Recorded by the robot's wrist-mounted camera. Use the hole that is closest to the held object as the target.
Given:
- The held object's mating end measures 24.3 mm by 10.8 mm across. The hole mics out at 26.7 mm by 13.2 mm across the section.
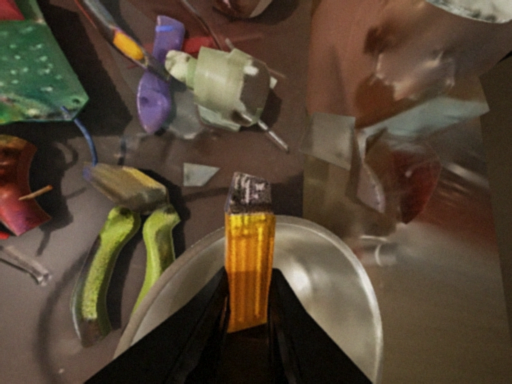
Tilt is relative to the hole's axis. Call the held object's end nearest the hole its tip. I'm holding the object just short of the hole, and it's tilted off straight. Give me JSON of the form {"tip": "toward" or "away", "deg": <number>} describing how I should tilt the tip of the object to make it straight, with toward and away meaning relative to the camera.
{"tip": "away", "deg": 2}

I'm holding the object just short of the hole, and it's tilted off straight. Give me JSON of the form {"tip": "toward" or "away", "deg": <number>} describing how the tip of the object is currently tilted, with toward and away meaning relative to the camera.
{"tip": "toward", "deg": 2}

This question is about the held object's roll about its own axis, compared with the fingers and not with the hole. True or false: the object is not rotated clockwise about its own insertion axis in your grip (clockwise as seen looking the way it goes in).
True

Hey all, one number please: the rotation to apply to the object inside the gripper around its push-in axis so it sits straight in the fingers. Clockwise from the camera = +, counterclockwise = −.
19°

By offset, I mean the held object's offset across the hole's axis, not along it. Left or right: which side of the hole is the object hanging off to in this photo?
left

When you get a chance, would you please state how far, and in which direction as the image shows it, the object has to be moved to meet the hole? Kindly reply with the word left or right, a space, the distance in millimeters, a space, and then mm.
right 3.0 mm

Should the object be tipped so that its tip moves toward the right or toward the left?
Its tip should move toward the left.

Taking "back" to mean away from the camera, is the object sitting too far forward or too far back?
too far forward

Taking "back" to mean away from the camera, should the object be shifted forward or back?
back

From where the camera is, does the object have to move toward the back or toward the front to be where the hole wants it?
back

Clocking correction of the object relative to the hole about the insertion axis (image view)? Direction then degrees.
CW 11 deg

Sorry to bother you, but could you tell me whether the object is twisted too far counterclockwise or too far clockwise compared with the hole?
Counterclockwise

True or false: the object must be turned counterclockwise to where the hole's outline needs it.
False
